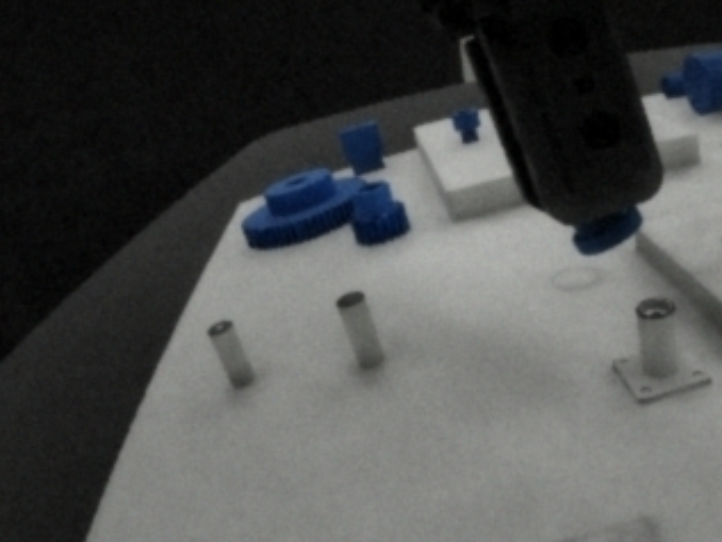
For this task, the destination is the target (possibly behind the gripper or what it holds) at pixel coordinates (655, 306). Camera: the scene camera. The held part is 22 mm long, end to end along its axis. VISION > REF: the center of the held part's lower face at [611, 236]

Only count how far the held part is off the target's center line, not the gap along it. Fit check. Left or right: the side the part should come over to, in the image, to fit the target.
Right
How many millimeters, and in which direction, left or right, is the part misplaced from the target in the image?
7.1 mm, left
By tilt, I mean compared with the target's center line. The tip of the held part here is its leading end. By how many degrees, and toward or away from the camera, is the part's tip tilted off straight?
3 degrees, toward the camera.
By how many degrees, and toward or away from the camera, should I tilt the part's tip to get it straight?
3 degrees, away from the camera.
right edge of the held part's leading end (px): [644, 220]
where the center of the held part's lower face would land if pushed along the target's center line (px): [622, 315]
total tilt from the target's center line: 21°
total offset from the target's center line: 7.5 mm
